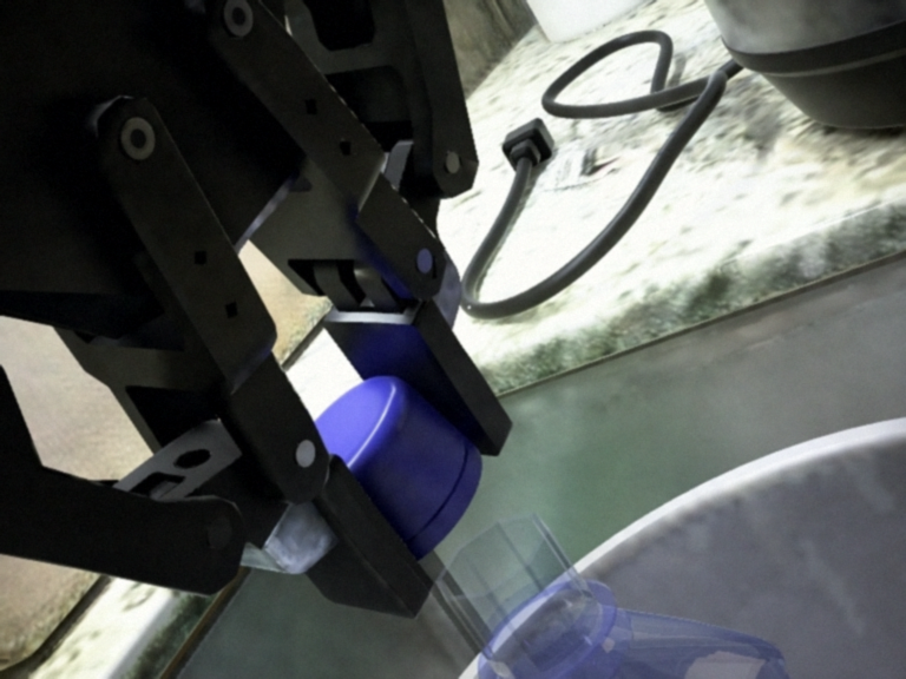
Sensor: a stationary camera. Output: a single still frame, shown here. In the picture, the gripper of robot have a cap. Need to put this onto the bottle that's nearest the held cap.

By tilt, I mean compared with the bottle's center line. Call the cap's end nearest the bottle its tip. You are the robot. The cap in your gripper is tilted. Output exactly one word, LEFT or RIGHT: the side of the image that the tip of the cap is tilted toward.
RIGHT
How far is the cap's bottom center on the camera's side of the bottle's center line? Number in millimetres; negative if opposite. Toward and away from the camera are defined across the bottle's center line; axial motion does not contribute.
5
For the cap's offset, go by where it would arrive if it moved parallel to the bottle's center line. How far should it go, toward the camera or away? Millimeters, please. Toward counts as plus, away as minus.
-5 mm
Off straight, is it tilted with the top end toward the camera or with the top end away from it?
Top toward
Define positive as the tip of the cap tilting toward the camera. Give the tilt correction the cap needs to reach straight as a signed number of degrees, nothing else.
4.7
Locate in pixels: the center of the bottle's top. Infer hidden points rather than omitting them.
[491, 556]
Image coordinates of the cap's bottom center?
[418, 507]
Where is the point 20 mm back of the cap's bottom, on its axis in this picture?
[345, 441]
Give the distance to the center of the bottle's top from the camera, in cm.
25.4 cm
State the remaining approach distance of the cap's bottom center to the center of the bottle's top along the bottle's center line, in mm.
20 mm
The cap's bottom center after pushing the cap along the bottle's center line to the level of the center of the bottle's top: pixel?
[472, 585]
